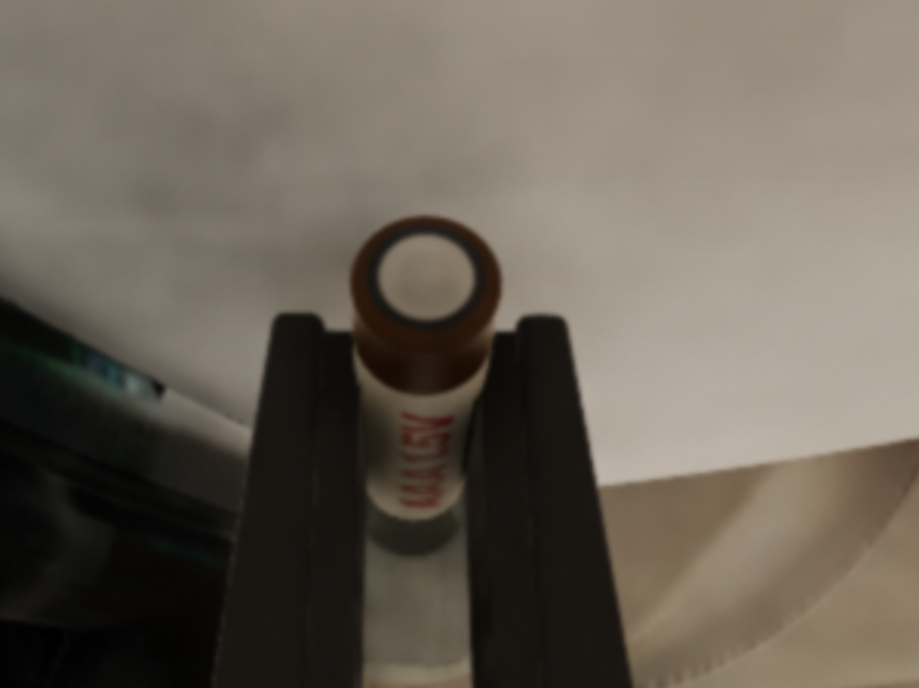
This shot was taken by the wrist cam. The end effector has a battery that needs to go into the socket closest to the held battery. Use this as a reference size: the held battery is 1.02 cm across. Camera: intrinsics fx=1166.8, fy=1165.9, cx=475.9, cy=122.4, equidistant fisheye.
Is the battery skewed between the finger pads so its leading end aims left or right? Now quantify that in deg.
0°
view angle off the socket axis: 11°
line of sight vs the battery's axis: 18°
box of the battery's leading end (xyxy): [362, 424, 465, 521]
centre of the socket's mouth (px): (411, 504)
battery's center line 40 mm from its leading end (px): (425, 296)

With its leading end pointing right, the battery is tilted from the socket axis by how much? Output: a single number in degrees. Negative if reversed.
-1

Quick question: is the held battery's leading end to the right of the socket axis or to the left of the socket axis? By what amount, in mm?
right, 0.3 mm

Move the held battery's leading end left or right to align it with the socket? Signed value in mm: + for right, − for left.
-0.3
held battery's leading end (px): (413, 472)

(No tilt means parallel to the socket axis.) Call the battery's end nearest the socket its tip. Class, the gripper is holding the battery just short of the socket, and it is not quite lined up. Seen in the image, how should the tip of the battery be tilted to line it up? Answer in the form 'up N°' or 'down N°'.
up 4°

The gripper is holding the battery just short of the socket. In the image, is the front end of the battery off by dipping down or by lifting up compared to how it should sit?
down

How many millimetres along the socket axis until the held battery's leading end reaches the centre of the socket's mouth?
Hard to tell from nearly end-on: about 2 to 16 mm. A look from the side would settle it.
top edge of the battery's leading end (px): (414, 424)

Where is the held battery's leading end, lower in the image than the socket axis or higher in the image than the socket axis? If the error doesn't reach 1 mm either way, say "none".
higher

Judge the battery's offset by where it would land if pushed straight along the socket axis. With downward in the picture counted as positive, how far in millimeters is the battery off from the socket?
-1.7 mm
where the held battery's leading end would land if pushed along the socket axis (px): (414, 488)
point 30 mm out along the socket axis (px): (410, 431)
